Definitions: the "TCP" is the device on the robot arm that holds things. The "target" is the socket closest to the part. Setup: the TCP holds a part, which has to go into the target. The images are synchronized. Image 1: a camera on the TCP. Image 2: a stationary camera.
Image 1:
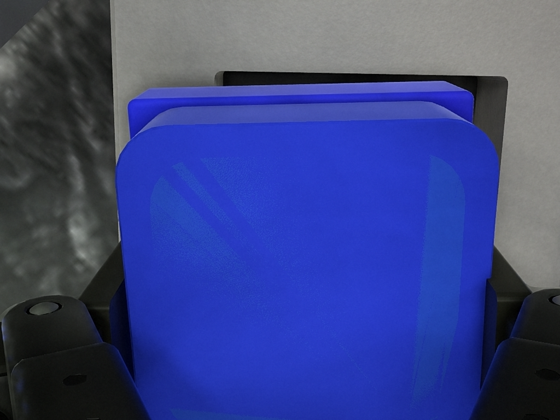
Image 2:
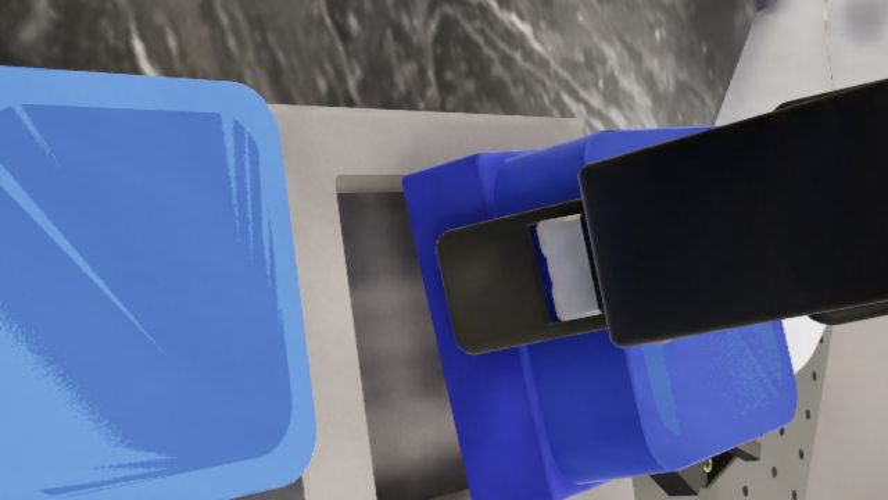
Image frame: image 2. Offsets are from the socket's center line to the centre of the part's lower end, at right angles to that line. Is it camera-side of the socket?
No.

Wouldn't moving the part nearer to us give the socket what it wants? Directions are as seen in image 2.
Yes

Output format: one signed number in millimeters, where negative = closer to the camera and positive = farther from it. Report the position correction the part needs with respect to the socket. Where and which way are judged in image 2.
-13

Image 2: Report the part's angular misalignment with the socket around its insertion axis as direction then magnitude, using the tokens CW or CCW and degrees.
CCW 2

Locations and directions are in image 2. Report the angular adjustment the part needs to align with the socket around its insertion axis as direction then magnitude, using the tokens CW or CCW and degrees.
CW 2

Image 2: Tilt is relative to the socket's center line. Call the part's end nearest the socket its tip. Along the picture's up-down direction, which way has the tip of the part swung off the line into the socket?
Downward

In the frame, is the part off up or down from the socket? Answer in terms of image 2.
up

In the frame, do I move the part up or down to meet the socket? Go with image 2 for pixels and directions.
down

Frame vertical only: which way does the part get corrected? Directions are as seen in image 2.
Toward the bottom
